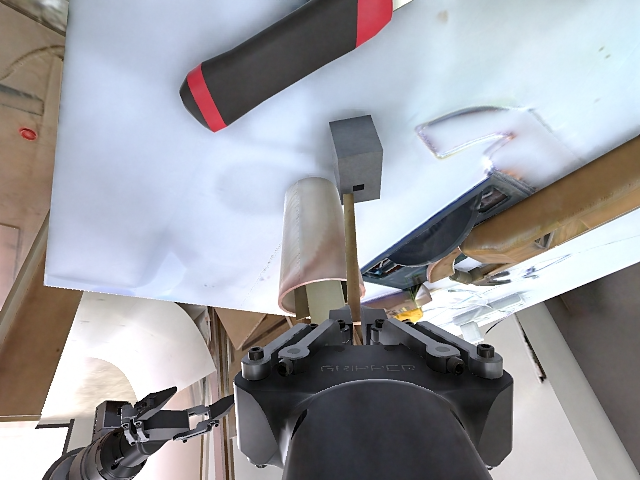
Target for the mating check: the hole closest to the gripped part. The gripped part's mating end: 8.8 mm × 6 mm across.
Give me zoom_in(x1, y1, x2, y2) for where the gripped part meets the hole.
zoom_in(310, 160, 410, 260)
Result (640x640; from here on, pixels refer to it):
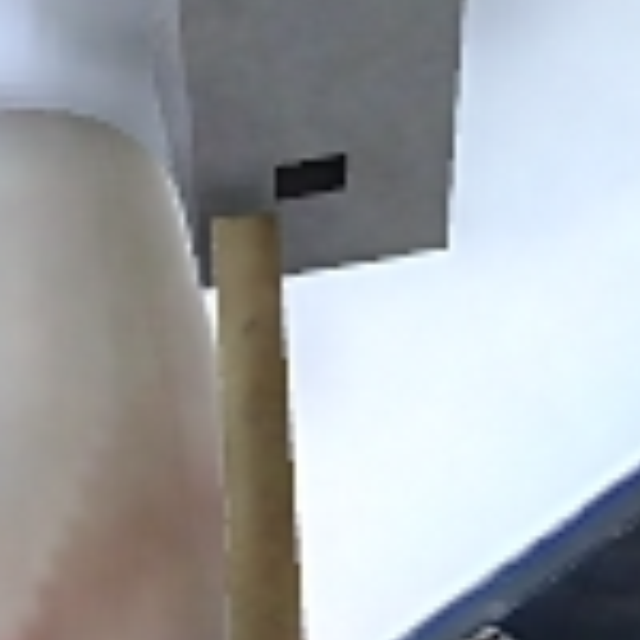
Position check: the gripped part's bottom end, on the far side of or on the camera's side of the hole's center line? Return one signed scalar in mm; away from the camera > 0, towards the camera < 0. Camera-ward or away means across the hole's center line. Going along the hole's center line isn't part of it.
0.7
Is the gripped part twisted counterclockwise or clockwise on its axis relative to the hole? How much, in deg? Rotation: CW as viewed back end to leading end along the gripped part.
Unclear from this view: probably between 28° clockwise and 7° counterclockwise. A closer look or another angle would help.
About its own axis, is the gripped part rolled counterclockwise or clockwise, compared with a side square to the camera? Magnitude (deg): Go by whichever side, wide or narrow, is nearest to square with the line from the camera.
Can't tell exactly from this view: probably between 10° clockwise and 25° counterclockwise. I'd look again from closer, or from another side.
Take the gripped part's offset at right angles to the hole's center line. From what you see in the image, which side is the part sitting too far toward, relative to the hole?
The left
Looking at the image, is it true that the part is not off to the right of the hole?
Yes
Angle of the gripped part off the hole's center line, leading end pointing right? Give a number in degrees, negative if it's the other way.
8
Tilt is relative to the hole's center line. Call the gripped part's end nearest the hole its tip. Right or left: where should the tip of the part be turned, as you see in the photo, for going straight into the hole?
left
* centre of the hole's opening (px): (310, 177)
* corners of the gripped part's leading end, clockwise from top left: (211, 216), (277, 213), (277, 242), (213, 246)
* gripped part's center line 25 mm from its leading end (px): (253, 380)
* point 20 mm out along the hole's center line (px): (342, 291)
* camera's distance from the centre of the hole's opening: 28.7 cm
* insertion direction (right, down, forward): [-0.14, -0.82, 0.56]
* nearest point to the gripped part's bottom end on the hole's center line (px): (318, 206)
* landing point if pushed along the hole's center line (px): (238, 201)
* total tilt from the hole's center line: 8°
